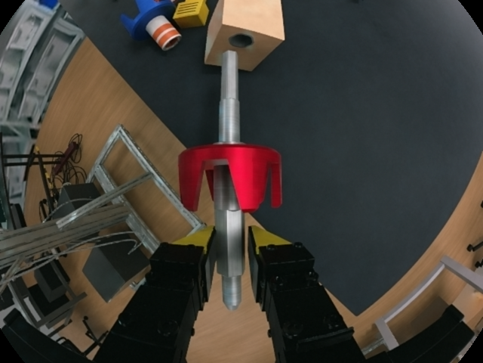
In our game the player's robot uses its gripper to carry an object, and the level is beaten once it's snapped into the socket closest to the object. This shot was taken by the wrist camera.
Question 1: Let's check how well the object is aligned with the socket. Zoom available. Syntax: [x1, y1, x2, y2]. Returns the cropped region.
[190, 30, 290, 130]
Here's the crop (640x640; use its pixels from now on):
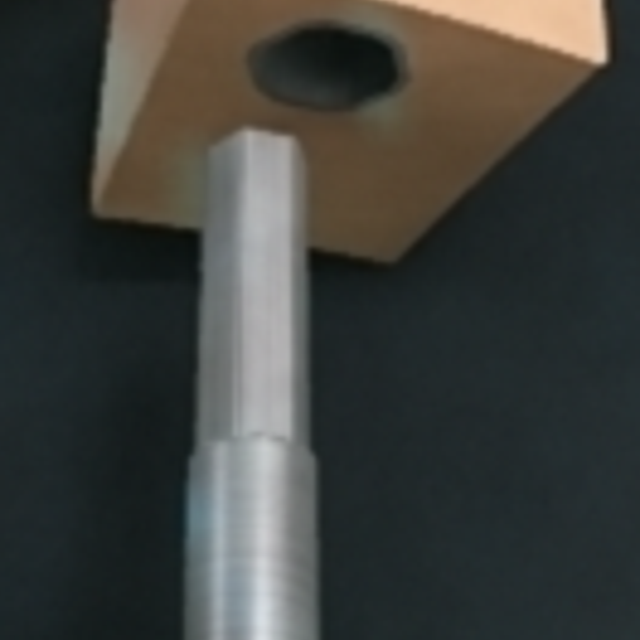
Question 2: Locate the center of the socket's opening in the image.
(328, 68)
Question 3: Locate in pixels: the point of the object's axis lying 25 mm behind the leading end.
(253, 346)
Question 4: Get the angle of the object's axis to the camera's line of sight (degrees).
51
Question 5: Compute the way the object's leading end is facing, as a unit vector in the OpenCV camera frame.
[-0.01, -1.00, 0.02]
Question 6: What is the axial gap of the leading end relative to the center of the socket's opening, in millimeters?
11.9
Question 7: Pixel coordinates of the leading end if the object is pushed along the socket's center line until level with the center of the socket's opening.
(261, 69)
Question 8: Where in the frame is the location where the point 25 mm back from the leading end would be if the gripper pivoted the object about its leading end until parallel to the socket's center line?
(247, 358)
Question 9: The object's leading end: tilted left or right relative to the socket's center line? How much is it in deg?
1° left
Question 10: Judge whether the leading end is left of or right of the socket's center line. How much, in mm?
7.3 mm left
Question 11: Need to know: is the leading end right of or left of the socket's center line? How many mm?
7.3 mm left
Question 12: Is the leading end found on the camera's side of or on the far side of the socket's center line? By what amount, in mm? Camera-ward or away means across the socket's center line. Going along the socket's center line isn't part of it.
0.5 mm to the far side
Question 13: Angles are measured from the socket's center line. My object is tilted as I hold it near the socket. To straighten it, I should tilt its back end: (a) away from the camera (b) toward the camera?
a
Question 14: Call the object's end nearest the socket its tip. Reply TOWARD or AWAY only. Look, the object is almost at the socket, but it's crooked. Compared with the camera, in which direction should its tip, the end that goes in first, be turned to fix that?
TOWARD
